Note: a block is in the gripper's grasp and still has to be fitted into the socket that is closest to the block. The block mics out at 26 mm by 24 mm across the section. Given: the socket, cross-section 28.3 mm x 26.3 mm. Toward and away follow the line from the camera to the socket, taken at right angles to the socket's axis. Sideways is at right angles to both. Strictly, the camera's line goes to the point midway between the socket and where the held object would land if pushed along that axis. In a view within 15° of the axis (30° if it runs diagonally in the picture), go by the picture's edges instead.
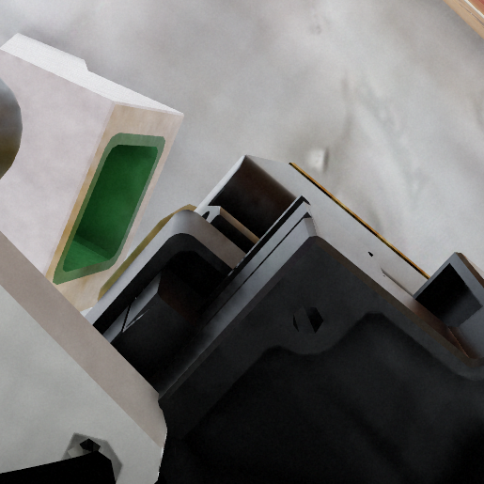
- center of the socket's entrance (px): (113, 205)
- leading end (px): (142, 246)
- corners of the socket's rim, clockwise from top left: (111, 144), (160, 146), (114, 258), (58, 274)
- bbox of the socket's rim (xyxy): [58, 144, 160, 274]
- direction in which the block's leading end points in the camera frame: [-0.73, -0.66, 0.19]
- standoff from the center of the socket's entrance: 7.0 mm
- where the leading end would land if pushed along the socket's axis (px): (116, 232)
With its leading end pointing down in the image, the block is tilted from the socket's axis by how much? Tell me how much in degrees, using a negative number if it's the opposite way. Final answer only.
-16
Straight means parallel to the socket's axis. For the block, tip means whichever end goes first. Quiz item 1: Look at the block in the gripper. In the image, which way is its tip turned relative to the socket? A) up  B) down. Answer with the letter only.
A
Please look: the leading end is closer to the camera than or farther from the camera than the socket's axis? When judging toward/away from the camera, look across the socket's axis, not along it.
farther
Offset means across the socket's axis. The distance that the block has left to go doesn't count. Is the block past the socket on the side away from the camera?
Yes
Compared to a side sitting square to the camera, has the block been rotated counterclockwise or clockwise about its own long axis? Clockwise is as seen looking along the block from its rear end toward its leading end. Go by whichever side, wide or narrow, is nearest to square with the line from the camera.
counterclockwise
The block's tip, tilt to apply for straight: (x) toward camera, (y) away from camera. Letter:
y
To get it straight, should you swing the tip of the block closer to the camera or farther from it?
farther
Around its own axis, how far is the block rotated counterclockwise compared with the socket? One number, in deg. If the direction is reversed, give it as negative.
0
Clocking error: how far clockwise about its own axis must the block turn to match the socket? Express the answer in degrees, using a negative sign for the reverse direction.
0
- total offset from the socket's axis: 10.4 mm
